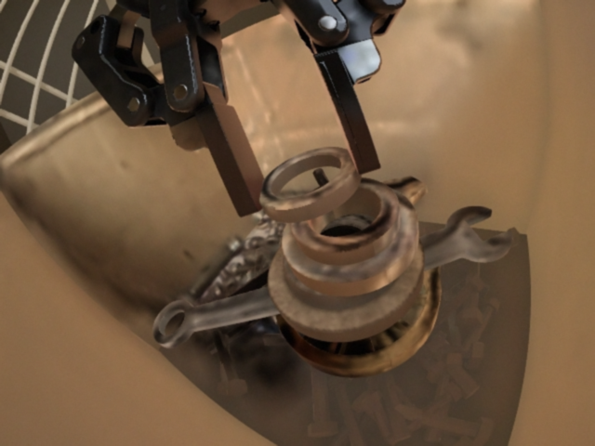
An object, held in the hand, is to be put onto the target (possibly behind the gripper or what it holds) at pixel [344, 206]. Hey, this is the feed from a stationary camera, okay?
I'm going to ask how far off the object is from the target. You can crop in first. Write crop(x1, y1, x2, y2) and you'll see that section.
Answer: crop(240, 80, 470, 310)
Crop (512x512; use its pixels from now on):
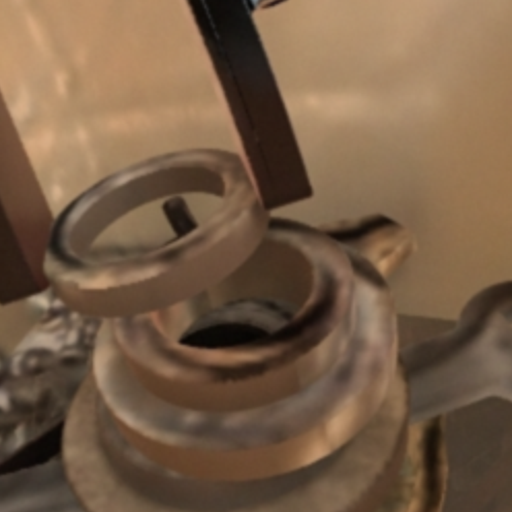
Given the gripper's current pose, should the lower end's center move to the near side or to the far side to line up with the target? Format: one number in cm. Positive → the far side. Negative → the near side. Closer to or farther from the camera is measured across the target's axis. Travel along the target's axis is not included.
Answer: -1.26
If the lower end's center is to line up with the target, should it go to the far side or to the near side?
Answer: Near side
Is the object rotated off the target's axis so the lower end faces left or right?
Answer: Right
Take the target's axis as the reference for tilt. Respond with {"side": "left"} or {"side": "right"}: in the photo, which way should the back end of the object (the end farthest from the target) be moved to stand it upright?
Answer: {"side": "right"}
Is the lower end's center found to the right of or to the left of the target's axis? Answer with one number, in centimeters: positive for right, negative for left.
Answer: -0.84
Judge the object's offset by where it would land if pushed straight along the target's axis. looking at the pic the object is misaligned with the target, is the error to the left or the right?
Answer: to the left
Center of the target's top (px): (231,281)
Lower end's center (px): (157,237)
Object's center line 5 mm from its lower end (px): (145,211)
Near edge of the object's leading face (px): (173,305)
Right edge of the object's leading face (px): (265,195)
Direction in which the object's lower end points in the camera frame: [0.38, 0.72, 0.58]
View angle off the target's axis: 54°
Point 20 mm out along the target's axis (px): (194,153)
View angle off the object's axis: 60°
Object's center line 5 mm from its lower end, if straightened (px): (147,210)
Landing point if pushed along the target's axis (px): (163,254)
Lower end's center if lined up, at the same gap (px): (226,263)
